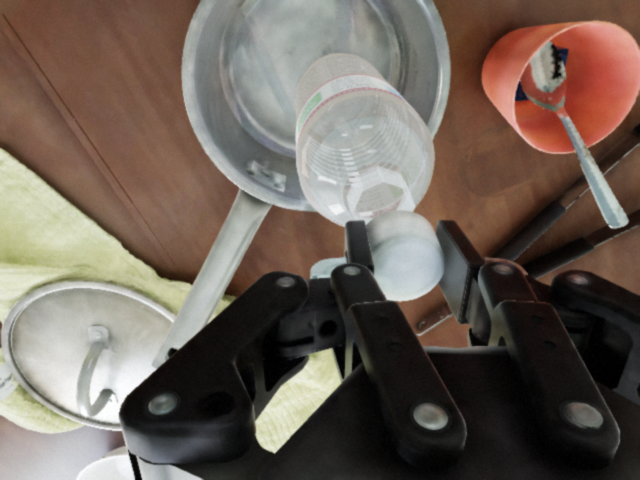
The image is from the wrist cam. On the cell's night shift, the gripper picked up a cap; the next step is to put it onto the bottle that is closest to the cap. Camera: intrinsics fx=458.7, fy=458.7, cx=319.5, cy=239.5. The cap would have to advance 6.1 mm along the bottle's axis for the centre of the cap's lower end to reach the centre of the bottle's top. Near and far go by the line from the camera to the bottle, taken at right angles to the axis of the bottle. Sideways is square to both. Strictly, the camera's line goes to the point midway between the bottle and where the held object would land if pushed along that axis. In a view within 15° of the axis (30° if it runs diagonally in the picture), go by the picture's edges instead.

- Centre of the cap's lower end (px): (396, 244)
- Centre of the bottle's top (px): (382, 209)
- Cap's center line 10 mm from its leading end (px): (400, 259)
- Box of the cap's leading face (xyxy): [356, 209, 435, 276]
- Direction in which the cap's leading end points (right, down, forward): [-0.01, -0.52, 0.85]
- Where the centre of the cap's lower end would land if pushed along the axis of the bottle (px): (393, 236)
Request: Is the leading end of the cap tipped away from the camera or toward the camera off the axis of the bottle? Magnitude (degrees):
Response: 1 degree toward
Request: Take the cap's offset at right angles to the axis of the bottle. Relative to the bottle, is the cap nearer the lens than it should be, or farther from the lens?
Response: Farther
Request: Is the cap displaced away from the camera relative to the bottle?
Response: Yes
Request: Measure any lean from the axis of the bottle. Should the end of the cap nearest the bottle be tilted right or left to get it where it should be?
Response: left
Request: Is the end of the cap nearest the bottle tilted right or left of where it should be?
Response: right
